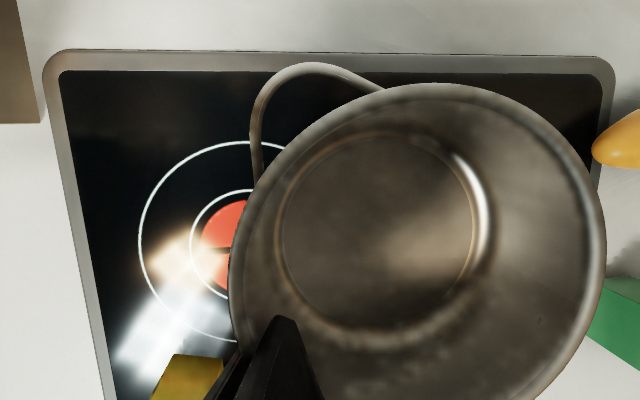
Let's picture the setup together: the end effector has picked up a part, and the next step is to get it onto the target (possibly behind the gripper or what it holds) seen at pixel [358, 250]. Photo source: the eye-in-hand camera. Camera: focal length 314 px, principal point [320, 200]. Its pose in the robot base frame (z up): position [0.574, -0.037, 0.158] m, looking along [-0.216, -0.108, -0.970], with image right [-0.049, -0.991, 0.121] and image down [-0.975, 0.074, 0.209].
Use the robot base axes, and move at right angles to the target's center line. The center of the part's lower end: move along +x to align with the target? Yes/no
No
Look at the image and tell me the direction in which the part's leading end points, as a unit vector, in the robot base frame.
[-0.03, -0.03, -1.00]
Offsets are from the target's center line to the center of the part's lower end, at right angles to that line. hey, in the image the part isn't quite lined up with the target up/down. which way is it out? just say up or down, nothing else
up
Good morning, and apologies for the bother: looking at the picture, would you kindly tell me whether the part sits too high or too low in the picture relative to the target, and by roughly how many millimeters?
Too high, by 12.9 mm
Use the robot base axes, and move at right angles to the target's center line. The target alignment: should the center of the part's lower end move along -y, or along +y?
+y
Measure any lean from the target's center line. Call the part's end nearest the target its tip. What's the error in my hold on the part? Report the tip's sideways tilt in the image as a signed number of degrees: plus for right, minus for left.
2°
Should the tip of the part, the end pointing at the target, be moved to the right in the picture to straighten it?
No
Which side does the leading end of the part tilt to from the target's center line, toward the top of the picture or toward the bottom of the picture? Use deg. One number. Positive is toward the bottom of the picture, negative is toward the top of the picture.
2
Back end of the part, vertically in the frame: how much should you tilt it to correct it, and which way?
2°, down
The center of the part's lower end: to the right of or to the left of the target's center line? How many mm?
Right, 6.3 mm
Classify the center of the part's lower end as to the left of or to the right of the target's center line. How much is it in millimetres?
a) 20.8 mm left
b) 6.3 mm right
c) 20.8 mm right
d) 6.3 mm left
b
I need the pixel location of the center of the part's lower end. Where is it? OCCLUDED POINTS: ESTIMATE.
[379, 237]
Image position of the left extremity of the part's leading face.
[271, 240]
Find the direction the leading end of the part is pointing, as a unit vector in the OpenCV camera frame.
[-0.09, -0.18, 0.98]
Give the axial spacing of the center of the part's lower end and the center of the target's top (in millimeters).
16.4 mm
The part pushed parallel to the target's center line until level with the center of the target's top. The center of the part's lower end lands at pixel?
[370, 227]
